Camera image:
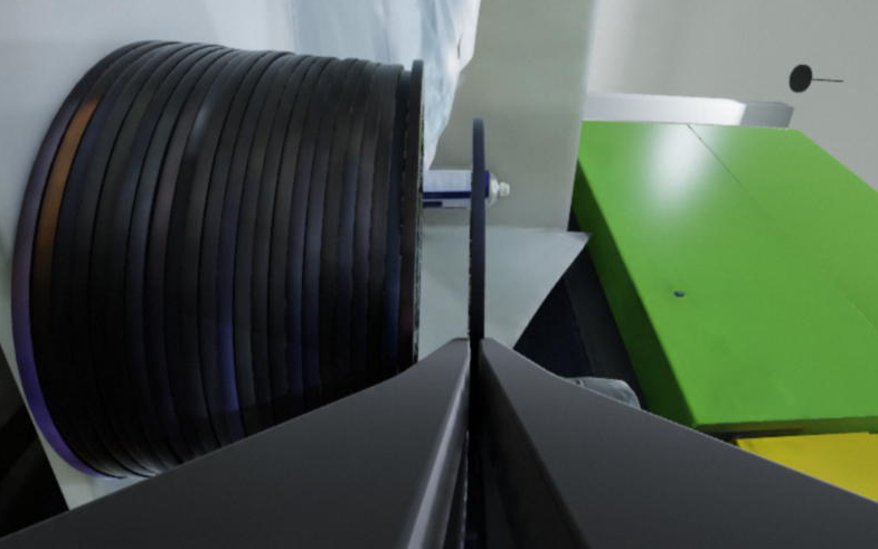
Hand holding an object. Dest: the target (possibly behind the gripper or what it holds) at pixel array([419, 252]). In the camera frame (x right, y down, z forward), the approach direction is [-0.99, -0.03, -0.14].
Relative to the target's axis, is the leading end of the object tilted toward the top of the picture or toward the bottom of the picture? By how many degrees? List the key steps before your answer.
Leading end at [468, 308]
10 mm back along its center line: [506, 308]
If it were straight, that would be at [506, 307]
The difference has a component of 0.4 px toward the bottom of the picture
At about 3.86 px/mm, that's 0.4 / 3.86 = 0.1 mm
Its back end leans asin(0.1 / 10) = 1° that way, so its leading end points toward the top of the picture
=> 1° up

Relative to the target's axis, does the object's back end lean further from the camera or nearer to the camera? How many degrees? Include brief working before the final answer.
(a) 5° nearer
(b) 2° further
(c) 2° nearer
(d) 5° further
If it were straight, the object would be seen about 95° from end-on
It's seen about 90° from end-on
Its back end leans 95 - 90 = 5° nearer to the camera, so its leading end points further from the camera
=> a

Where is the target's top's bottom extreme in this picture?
[414, 453]

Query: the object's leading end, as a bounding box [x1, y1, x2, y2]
[464, 116, 473, 538]

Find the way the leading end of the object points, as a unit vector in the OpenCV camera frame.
[-1.00, -0.02, -0.06]

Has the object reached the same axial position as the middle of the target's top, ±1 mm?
no

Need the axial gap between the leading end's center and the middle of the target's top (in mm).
13.2

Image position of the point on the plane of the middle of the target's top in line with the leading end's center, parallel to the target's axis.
[418, 308]
